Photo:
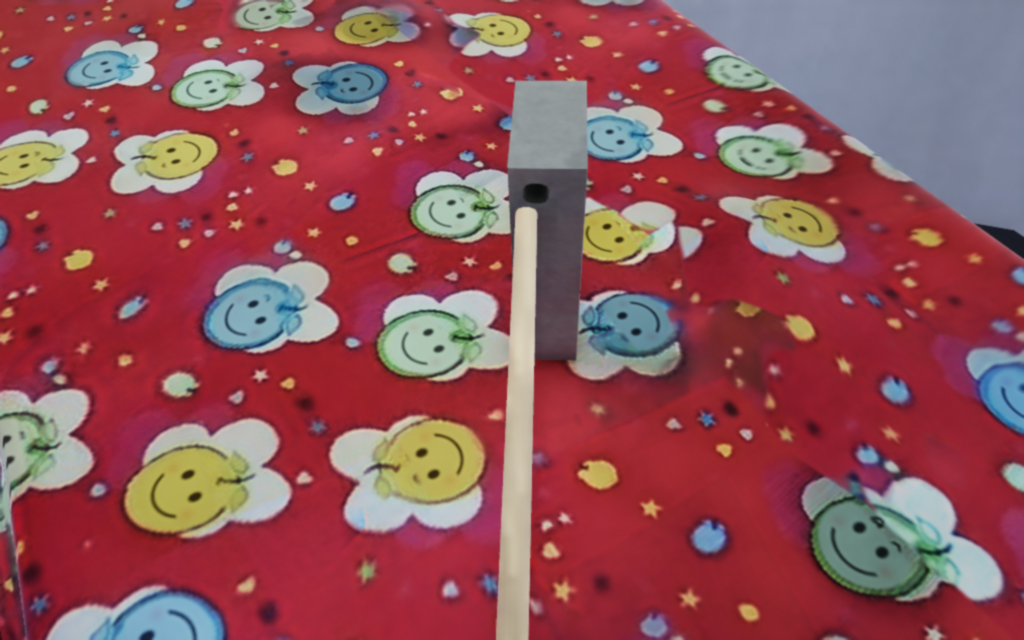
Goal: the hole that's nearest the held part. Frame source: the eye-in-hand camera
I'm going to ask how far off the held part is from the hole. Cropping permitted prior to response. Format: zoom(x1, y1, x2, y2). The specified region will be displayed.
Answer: zoom(430, 120, 670, 360)
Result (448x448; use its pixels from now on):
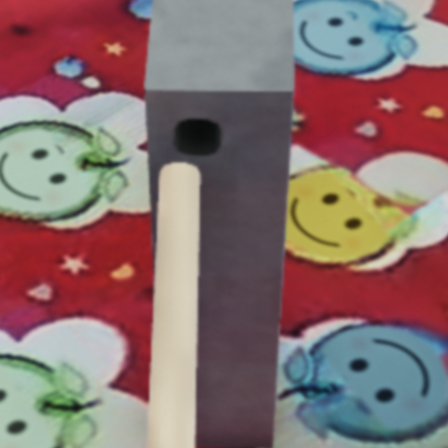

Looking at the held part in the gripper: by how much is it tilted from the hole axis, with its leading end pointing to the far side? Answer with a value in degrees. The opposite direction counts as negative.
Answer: +1

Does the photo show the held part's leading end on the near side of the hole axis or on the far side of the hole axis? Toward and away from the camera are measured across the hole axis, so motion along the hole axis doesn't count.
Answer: near side

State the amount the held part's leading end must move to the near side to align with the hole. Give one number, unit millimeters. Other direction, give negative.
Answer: -3

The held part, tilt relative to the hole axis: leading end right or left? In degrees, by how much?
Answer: left, 1°

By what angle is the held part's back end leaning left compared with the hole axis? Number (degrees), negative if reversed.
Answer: -1

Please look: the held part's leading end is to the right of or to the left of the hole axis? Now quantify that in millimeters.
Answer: left, 2 mm

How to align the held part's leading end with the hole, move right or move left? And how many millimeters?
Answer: right, 2 mm
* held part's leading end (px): (179, 175)
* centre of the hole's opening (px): (197, 137)
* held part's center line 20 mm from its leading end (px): (175, 301)
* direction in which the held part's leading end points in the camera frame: [0.04, -0.77, 0.64]
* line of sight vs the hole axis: 41°
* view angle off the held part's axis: 42°
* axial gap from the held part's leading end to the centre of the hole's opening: 10 mm
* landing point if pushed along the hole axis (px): (183, 118)
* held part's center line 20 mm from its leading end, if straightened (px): (171, 303)
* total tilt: 2°
